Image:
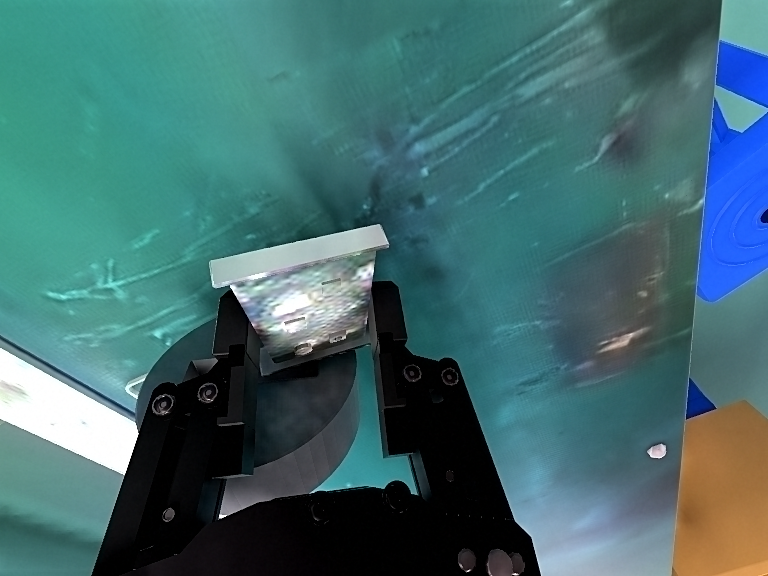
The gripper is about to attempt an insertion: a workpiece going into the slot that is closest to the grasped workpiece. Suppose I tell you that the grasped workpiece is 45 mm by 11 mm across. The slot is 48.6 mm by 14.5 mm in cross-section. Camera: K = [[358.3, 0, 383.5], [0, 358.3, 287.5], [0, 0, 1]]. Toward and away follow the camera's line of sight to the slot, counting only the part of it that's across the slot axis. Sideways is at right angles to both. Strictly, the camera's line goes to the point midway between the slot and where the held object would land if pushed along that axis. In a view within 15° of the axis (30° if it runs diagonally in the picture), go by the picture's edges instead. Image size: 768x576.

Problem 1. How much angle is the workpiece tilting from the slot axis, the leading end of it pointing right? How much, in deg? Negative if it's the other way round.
3

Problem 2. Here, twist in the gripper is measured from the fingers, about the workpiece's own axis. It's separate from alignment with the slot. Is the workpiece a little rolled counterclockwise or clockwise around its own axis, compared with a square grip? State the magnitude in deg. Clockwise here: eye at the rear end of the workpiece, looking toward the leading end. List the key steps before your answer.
Across its leading end, its midline runs from [259, 363] to [375, 330]
Square in the fingers, that would run from [258, 350] to [378, 341]
So it's rolled about 13° counterclockwise
=> 13° counterclockwise

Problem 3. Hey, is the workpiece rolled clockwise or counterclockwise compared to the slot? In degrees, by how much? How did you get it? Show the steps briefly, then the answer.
Across its leading end, its midline runs from [259, 363] to [375, 330]
Matched to the slot, that would run from [258, 350] to [378, 341]
So it's rolled about 13° counterclockwise
=> 13° counterclockwise

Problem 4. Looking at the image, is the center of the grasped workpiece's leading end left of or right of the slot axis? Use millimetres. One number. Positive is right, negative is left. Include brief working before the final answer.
Leading end at [319, 346], slot at [252, 368]
Gap along the axis ≈ 4.0 mm
Pushed straight in, it lands at [321, 353]
Its miss has a component of 69.8 px right
Scale that way ≈ 2.75 px/mm
Offset = 69.8 / 2.75 = 25.4 mm
=> 25.4

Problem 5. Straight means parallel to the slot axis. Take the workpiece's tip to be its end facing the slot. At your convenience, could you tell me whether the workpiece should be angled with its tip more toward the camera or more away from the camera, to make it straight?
Toward

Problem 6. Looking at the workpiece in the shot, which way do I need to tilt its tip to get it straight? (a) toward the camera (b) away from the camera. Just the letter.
a

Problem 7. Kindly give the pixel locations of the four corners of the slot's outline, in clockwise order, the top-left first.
[190, 360], [318, 347], [318, 376], [178, 391]

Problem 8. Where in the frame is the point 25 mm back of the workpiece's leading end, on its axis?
[315, 319]

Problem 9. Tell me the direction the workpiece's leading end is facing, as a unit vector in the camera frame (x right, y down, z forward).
[-0.09, 0.48, 0.87]
